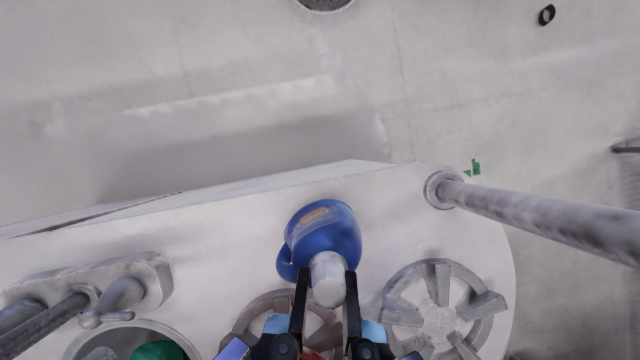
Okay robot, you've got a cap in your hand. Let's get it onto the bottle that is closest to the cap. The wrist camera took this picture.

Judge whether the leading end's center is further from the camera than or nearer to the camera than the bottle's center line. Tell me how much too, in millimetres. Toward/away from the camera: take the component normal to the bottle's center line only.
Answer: 0 mm
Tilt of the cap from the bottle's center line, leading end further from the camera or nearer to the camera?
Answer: Nearer
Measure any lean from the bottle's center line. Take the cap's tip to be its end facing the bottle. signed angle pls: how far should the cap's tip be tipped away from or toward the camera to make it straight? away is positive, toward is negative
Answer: +5°
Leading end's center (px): [327, 269]
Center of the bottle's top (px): [327, 266]
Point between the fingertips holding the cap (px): [326, 277]
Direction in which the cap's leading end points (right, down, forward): [-0.02, -0.19, 0.98]
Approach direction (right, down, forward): [-0.04, -0.10, 0.99]
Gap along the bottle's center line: 3 mm
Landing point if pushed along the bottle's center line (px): [327, 267]
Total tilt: 5°
